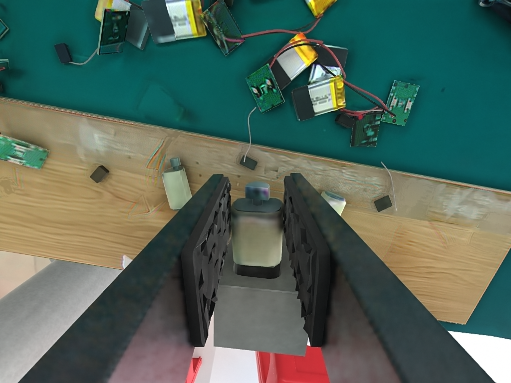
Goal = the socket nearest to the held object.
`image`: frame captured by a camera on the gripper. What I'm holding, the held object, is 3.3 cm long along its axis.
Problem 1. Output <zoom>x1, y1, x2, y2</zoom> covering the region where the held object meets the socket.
<zoom>170, 170, 330, 330</zoom>
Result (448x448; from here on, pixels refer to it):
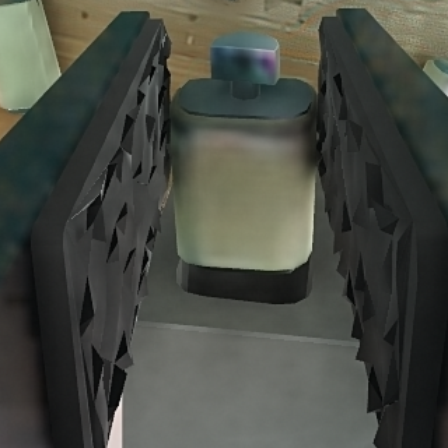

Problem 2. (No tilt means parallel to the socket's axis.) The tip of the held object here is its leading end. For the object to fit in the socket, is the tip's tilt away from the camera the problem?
Yes

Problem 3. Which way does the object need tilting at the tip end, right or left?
Left

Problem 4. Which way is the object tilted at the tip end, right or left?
Right

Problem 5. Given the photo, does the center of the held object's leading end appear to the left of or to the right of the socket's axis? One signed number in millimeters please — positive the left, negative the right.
0.3

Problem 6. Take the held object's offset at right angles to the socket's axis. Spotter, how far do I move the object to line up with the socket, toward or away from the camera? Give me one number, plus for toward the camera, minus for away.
-2.1 mm

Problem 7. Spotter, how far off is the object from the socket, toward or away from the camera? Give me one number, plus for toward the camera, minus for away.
+2.1 mm

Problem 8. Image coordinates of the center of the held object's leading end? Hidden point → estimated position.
(245, 249)

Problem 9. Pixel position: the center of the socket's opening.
(245, 271)

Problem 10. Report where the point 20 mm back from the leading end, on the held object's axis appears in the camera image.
(244, 134)

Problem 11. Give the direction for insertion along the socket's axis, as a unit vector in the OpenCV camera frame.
[-0.06, 0.95, 0.31]

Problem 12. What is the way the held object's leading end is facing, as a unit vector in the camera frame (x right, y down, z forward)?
[0.01, 0.92, 0.40]

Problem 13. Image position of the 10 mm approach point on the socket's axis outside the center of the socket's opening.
(250, 216)

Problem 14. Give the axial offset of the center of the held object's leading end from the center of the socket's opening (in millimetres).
5.5

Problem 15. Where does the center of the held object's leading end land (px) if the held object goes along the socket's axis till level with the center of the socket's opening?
(243, 279)

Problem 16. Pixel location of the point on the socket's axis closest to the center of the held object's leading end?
(248, 241)

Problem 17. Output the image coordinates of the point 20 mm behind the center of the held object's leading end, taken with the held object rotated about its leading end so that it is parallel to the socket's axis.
(254, 128)
